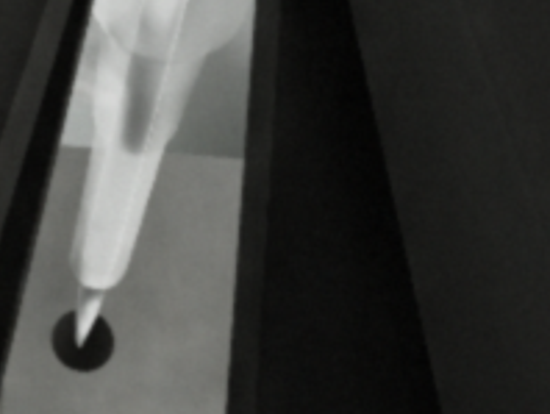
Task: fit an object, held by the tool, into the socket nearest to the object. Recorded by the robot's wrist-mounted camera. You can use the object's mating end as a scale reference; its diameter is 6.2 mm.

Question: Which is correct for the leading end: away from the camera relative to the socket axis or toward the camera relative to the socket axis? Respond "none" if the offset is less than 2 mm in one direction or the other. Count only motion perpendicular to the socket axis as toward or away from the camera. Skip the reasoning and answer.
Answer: none
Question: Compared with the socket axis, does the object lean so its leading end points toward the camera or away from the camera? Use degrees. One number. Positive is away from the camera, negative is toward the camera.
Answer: 11
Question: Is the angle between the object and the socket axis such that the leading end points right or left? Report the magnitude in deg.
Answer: 1° right
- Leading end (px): x=82, y=327
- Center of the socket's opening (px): x=82, y=340
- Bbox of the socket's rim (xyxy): [51, 309, 114, 372]
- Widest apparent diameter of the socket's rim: 65 px
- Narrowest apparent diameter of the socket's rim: 61 px
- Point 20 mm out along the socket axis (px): x=116, y=226
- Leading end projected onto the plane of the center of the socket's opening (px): x=78, y=339
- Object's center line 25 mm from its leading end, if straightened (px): x=124, y=178
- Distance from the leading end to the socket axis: 0.001 m
